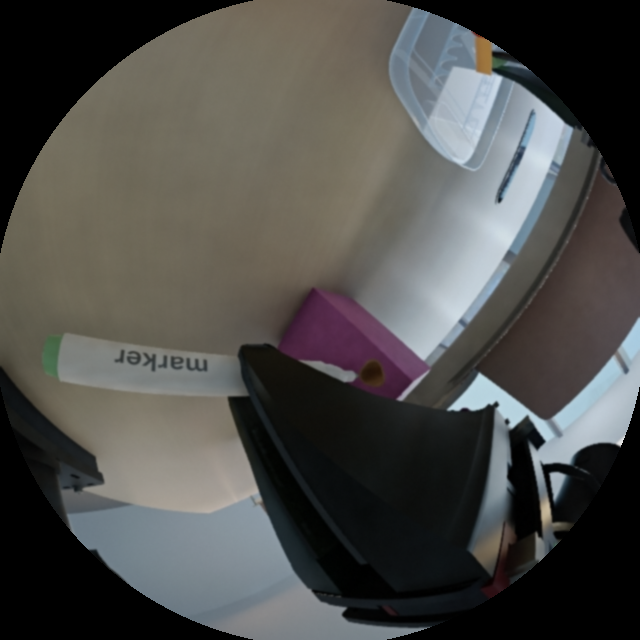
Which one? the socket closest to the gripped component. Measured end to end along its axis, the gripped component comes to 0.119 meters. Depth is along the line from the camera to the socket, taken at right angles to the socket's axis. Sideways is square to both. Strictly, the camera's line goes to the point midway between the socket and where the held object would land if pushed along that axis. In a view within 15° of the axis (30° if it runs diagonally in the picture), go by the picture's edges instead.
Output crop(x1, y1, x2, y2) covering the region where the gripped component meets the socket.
crop(320, 330, 420, 430)
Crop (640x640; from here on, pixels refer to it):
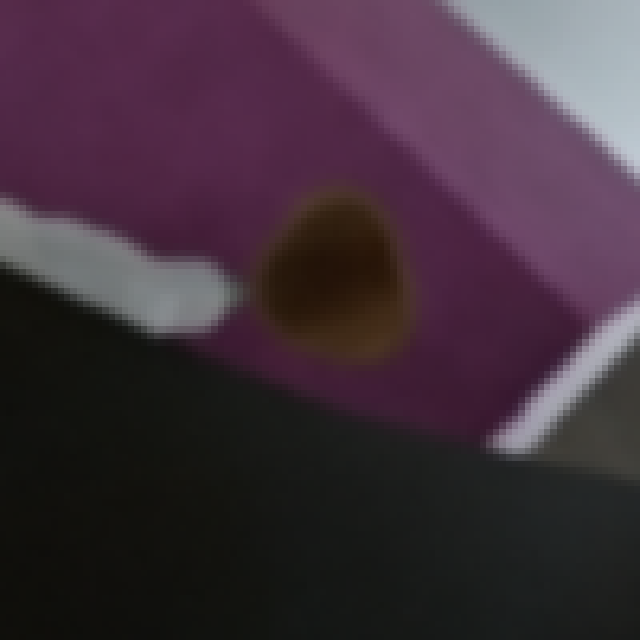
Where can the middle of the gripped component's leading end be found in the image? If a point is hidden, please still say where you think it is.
(242, 292)
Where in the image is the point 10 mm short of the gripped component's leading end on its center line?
(155, 297)
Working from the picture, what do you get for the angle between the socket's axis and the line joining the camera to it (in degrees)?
26
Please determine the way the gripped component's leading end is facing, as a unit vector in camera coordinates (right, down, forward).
[0.73, 0.15, 0.66]
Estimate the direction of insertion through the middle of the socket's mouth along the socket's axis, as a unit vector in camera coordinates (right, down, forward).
[0.62, 0.07, 0.78]
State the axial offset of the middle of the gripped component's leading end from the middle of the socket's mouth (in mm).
14.3
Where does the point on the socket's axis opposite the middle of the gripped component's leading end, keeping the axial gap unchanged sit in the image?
(253, 306)
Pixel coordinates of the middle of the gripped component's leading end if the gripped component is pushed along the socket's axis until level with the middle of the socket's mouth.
(324, 268)
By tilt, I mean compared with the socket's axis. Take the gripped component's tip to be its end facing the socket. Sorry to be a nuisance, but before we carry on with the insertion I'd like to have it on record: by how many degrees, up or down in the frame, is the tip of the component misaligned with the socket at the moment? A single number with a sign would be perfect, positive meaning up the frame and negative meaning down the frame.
-8°
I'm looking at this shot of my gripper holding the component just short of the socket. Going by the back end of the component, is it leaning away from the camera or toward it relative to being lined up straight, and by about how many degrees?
Away from the camera, 7°
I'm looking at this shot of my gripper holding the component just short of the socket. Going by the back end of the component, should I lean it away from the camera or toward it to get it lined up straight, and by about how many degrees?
Toward the camera, 7°
